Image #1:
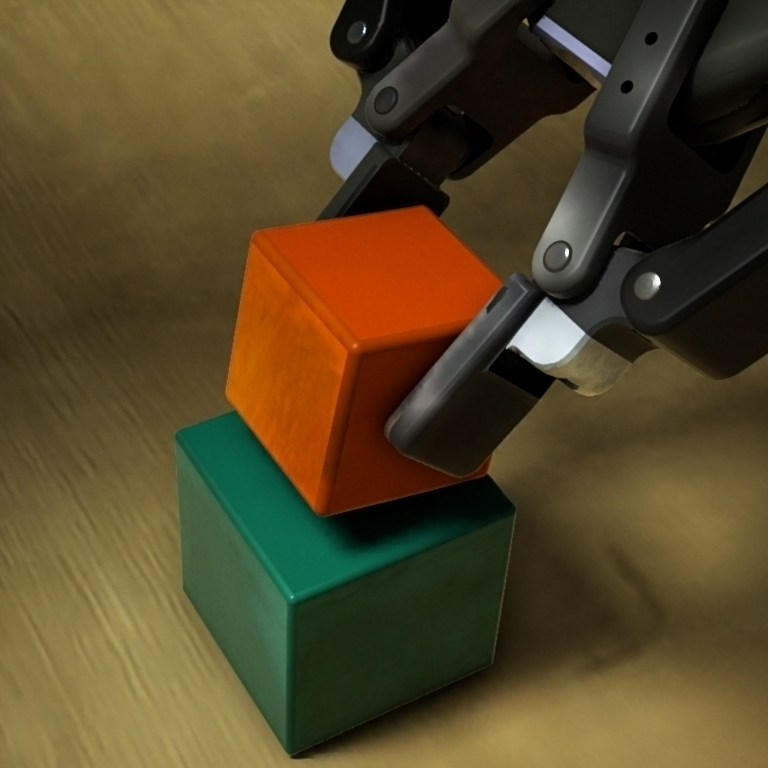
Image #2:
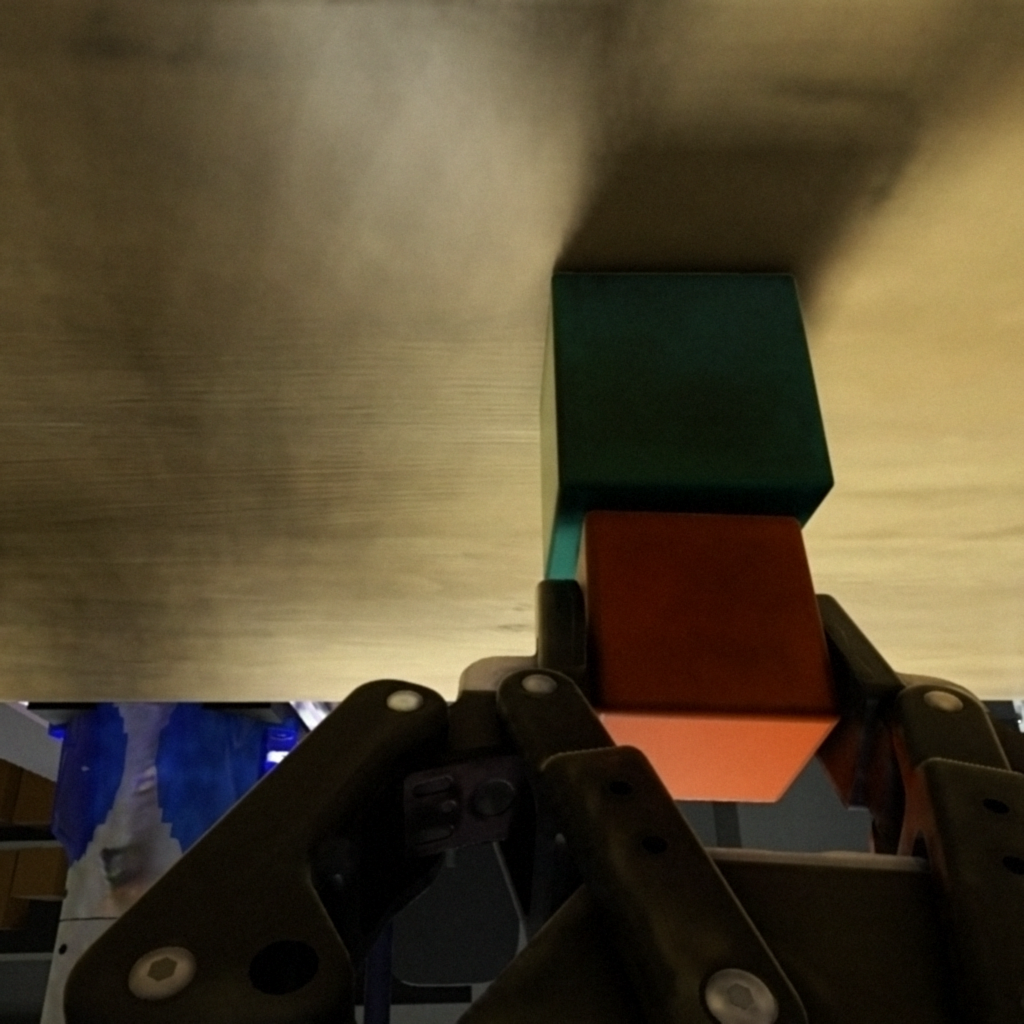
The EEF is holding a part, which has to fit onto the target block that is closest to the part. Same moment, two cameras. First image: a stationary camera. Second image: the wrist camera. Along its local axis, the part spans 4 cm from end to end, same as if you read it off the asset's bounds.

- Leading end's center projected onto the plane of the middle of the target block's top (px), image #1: (353, 460)
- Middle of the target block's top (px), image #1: (343, 467)
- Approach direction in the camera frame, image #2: [-0.01, -0.89, 0.45]
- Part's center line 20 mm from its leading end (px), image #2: (684, 659)
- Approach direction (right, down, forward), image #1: [-0.05, 0.72, 0.69]
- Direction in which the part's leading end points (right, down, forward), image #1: [-0.19, 0.79, 0.58]
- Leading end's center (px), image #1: (354, 438)
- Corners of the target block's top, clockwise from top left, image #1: (171, 429), (388, 350), (521, 507), (290, 603)
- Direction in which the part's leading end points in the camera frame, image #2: [0.02, -0.80, 0.60]
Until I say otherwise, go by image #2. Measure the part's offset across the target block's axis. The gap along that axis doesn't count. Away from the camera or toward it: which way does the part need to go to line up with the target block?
away
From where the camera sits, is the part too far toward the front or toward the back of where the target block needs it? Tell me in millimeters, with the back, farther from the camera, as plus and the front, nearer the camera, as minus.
-2.8 mm
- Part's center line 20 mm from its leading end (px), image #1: (373, 356)
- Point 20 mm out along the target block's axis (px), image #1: (347, 394)
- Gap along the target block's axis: 6.4 mm
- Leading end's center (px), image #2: (675, 568)
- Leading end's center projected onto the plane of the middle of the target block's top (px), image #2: (672, 539)
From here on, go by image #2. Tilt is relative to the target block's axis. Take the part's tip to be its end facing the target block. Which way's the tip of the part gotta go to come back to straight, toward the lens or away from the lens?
Toward
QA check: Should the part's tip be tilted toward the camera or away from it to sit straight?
The tip should be tilted 11° toward the camera.
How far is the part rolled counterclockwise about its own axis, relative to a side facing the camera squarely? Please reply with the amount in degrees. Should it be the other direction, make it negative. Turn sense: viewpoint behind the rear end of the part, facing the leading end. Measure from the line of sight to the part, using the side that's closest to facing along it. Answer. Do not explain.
-13
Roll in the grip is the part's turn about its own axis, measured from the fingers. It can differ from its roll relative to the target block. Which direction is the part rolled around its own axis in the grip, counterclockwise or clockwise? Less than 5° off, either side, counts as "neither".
neither
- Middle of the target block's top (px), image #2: (673, 544)
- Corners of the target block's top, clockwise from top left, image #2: (557, 486), (839, 485), (762, 589), (543, 591)
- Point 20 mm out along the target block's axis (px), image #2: (682, 638)
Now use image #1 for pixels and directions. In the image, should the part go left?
Yes
